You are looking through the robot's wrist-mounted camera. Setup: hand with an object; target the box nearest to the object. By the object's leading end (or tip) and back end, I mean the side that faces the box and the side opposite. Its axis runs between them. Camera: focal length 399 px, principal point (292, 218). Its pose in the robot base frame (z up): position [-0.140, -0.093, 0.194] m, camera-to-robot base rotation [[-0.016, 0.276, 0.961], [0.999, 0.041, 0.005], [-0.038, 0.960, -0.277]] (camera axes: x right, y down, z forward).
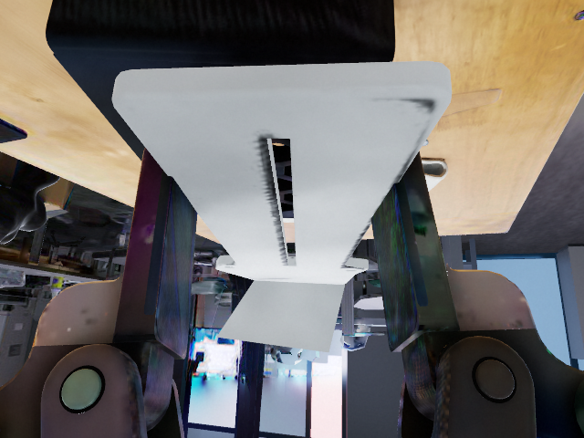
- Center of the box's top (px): (247, 169)
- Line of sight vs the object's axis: 76 deg
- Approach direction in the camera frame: [0.04, -0.96, 0.28]
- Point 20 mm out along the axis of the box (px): (243, 219)
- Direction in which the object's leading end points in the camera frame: [0.03, -0.96, 0.28]
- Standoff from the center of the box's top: 30 mm
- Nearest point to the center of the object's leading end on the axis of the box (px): (241, 245)
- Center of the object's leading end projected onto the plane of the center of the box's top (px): (301, 151)

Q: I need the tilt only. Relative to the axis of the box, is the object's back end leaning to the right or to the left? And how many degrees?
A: 0 deg

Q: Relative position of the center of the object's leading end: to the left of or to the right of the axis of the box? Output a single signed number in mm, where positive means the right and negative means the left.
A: 19

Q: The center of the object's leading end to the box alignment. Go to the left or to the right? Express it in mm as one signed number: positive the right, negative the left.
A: -19

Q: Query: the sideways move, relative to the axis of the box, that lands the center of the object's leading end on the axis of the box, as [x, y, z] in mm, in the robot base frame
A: [17.1, -20.1, 0.0]

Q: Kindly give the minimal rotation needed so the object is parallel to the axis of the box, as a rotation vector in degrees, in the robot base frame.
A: [0, 0, 0]

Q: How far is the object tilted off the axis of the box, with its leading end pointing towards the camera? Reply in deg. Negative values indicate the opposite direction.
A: 0

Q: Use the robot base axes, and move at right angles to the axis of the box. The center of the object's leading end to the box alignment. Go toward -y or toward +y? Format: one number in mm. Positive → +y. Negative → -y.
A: -20

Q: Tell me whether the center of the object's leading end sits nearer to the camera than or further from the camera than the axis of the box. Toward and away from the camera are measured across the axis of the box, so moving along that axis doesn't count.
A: Nearer

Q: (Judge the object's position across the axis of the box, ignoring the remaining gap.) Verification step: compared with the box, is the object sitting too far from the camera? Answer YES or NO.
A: NO
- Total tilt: 1 deg
